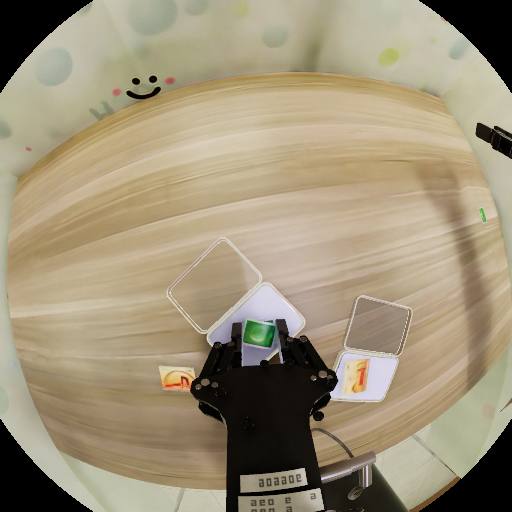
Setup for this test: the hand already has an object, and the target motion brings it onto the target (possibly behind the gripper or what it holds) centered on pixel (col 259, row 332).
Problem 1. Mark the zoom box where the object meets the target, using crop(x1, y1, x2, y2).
crop(200, 280, 300, 380)
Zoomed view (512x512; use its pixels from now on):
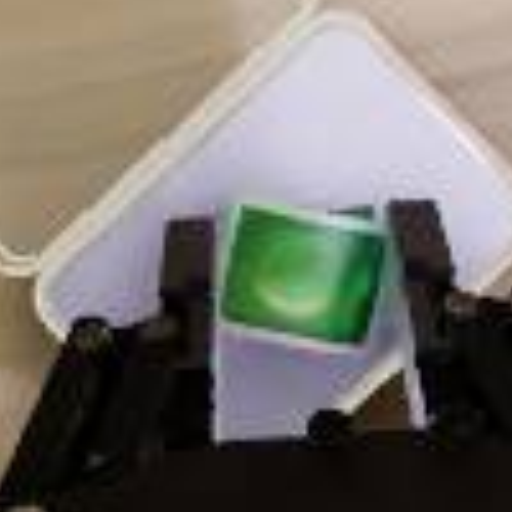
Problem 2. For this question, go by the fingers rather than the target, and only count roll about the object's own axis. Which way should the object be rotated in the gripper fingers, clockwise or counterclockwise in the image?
Counterclockwise
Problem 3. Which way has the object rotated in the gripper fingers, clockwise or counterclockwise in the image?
Clockwise
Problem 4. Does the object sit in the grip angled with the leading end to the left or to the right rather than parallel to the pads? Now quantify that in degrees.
Can't tell exactly from this view: probably between 62° left and 25° right. A closer look or another angle would help.
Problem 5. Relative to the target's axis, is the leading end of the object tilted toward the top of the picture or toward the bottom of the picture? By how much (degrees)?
Unclear from this view: somewhere between 18° up and 14° down. A closer look or another angle would help.
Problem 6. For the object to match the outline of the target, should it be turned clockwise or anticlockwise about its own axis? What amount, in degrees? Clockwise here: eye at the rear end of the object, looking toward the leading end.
19° anticlockwise
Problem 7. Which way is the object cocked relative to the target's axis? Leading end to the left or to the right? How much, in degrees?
Can't tell exactly from this view: probably between 26° left and 7° right. A closer look or another angle would help.
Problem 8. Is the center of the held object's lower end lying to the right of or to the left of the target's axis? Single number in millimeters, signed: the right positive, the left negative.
0
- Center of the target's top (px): (305, 270)
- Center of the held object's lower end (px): (303, 276)
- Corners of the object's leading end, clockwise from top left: (234, 190), (402, 225), (370, 358), (204, 324)
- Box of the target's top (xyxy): [213, 192, 396, 344]
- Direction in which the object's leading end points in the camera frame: [-0.01, 0.16, 0.99]
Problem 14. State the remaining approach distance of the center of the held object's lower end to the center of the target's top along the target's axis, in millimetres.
Unclear from nearly end-on: about 0 to 11 mm. A look from the side would help.
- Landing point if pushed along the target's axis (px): (302, 271)
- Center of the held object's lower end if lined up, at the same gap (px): (305, 275)
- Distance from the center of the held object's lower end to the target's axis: 0 mm
